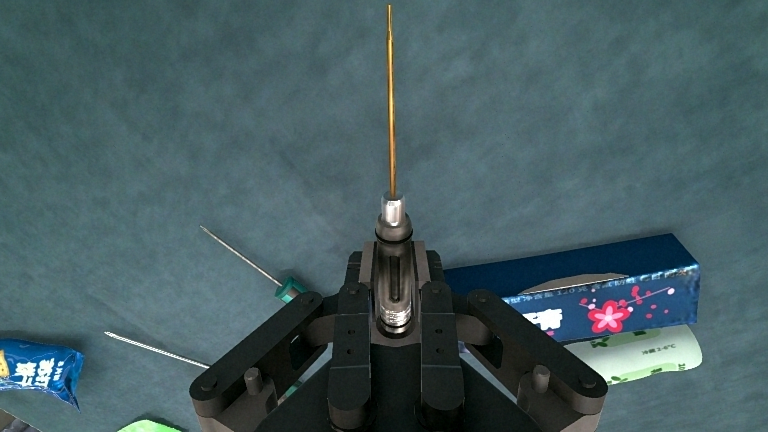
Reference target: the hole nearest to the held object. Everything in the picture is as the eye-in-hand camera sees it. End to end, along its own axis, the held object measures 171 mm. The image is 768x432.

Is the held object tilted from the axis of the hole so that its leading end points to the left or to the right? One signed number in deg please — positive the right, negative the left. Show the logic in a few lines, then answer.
Leading end at x=395, y=322
50 mm back along its center line: x=394, y=260
If it were straight, that would be at x=394, y=256
The difference has a component of 0.2 px to the right
At about 1.93 px/mm, that's 0.2 / 1.93 = 0.1 mm
Its back end leans asin(0.1 / 50) = 0° that way
So: 0
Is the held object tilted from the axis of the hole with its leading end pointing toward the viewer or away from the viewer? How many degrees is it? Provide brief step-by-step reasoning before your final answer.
If it were straight, the held object would be seen about 42° from end-on
It's seen about 39° from end-on
Its back end leans 42 - 39 = 3° toward the viewer, so its leading end points away from the viewer
So: Away, 3°
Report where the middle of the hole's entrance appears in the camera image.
x=395, y=323
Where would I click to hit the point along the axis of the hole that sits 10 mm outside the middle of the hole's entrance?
x=395, y=311
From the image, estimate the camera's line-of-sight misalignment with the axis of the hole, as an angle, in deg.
42°
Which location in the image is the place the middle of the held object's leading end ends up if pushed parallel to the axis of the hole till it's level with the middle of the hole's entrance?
x=395, y=323
